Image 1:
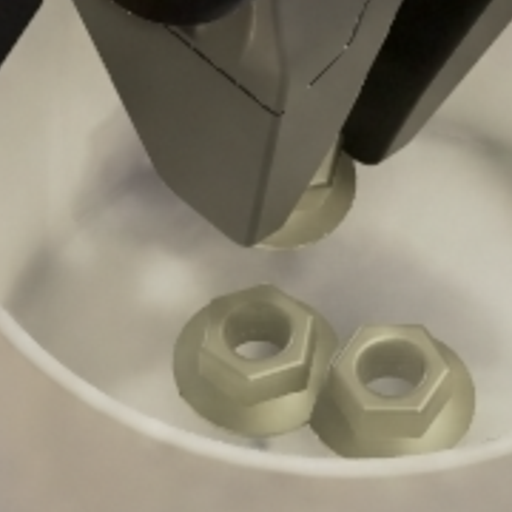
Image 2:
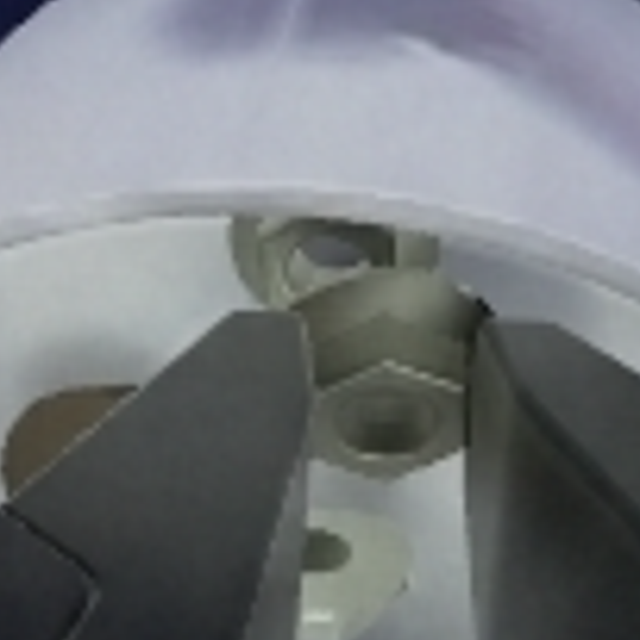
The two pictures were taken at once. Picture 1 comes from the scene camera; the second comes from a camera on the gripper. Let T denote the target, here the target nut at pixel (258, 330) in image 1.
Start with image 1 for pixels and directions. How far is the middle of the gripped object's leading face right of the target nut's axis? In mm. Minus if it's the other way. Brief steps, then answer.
Leading end at (269, 174), target nut at (258, 330)
Gap along the axis ≈ 14.8 mm
Pushed straight on, it lands at (267, 277)
Its miss has a component of 7.2 px right
Scale that way ≈ 12.3 px/mm
Offset = 7.2 / 12.3 = 0.6 mm
So: 0.6

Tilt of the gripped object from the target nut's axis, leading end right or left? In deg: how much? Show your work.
Leading end at (269, 174)
10 mm back along its center line: (300, 114)
If it were straight, that would be at (271, 103)
The difference has a component of 29.4 px right
At about 12.64 px/mm, that's 29.4 / 12.64 = 2.3 mm
Its back end leans asin(2.3 / 10) = 13° that way, so its leading end points left
So: 13 deg left

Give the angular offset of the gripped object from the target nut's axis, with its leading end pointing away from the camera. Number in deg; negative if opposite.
5

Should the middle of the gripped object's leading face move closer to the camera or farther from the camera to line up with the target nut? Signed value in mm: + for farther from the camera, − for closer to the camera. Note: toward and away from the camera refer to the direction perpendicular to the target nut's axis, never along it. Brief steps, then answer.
Image 1: leading end at (269, 174), target nut at (258, 330)
Image 2: leading end at (383, 356), target nut at (329, 275)
Let g be the gap along the axis, d the offset away from image 1's camera, and s the offset to the right in image 1
s ≈ 0.6 mm
In image 1 it looks 12.5 mm out along the axis: 0.55 g + 0.84 d = 12.5
In image 2 it looks 4.1 mm out along the axis: 0.49 g - 0.68 d + 0.55 s = 4.1
Solving: g = 14.9 mm, d = 5.2 mm
So: -5.2
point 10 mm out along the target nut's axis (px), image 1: (260, 262)
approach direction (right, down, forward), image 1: [-0.08, 0.57, 0.82]
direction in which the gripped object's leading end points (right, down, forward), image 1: [-0.31, 0.49, 0.82]
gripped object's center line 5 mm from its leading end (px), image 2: (386, 419)
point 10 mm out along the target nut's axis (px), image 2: (315, 356)
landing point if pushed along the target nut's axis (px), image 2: (396, 234)

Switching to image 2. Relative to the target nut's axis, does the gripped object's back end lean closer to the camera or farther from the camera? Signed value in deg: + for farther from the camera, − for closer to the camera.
12

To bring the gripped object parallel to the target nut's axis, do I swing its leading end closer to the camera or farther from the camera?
farther
